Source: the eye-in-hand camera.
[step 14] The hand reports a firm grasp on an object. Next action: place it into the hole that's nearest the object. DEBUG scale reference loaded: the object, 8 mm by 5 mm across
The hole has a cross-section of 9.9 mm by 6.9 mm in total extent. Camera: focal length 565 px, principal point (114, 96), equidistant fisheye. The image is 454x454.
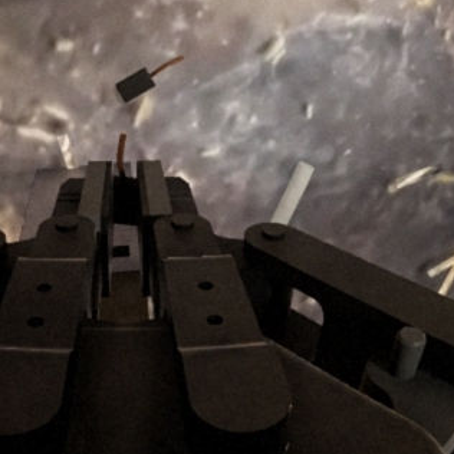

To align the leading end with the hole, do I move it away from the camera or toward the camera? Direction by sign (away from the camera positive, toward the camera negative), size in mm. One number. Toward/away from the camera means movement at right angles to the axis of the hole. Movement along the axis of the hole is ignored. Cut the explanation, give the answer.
0.2
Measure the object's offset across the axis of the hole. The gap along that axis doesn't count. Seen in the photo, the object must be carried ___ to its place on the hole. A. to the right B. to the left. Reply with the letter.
B
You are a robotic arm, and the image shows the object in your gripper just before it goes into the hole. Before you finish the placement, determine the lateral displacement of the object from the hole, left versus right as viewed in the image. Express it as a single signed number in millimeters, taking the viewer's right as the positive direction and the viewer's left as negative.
+4.3 mm
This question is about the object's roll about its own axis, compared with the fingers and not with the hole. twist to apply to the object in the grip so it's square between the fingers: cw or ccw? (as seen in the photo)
ccw
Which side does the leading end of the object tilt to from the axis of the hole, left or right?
Left
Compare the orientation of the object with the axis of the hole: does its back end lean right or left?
Right
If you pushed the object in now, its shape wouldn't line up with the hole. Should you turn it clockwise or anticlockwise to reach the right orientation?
Turn it anticlockwise.
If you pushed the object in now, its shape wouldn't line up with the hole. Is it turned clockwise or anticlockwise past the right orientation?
It's turned clockwise past it.
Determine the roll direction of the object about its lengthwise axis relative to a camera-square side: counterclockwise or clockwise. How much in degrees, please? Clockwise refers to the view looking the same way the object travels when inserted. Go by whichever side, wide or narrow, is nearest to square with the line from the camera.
12° clockwise
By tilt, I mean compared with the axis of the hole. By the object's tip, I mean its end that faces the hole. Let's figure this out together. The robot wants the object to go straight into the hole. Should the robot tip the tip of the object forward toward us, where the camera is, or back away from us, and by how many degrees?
Forward toward us, 8 degrees.
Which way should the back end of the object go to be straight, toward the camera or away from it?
Away from the camera, by 8°.
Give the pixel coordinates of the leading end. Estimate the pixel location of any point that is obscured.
(125, 220)
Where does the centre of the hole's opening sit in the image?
(113, 252)
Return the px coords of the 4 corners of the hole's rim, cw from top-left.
(97, 247), (129, 244), (130, 256), (97, 259)
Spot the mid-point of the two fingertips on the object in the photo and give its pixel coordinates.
(125, 202)
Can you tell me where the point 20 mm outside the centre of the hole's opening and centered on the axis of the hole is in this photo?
(107, 193)
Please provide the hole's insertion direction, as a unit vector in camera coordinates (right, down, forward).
[0.08, 0.96, 0.27]
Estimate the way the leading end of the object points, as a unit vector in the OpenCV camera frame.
[0.02, 0.91, 0.41]
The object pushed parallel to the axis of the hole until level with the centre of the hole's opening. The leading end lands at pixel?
(127, 250)
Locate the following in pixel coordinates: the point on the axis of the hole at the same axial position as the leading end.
(110, 221)
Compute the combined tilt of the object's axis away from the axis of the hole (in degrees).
9
